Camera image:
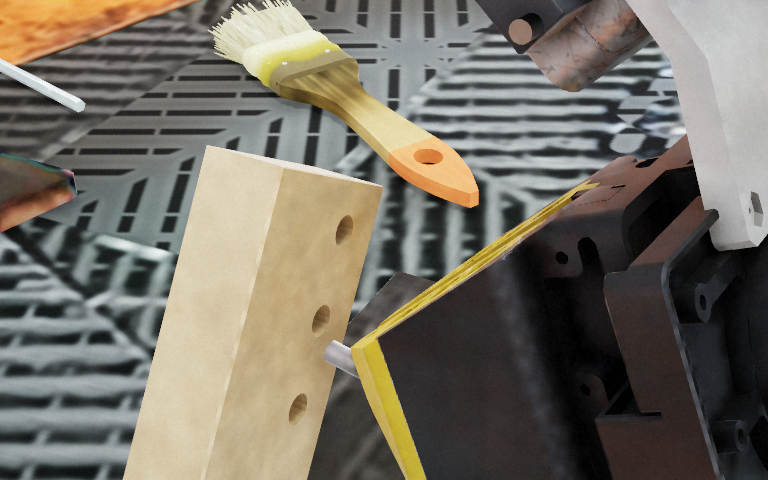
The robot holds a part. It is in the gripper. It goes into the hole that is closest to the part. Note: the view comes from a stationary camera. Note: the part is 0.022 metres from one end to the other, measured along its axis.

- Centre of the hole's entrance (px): (321, 320)
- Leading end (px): (329, 350)
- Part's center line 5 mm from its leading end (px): (347, 359)
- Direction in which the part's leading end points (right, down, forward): [-0.84, -0.39, 0.38]
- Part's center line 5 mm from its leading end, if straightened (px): (348, 357)
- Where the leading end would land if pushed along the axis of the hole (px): (313, 345)

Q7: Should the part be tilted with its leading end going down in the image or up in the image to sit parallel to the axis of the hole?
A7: Down

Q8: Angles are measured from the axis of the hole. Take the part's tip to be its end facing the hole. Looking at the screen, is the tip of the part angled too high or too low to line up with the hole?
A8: Too high

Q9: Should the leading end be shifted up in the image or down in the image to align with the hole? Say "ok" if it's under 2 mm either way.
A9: Up

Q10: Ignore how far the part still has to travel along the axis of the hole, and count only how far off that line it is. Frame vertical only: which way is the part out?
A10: Toward the bottom

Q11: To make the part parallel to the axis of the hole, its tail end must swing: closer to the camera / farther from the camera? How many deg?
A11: Closer, 4°
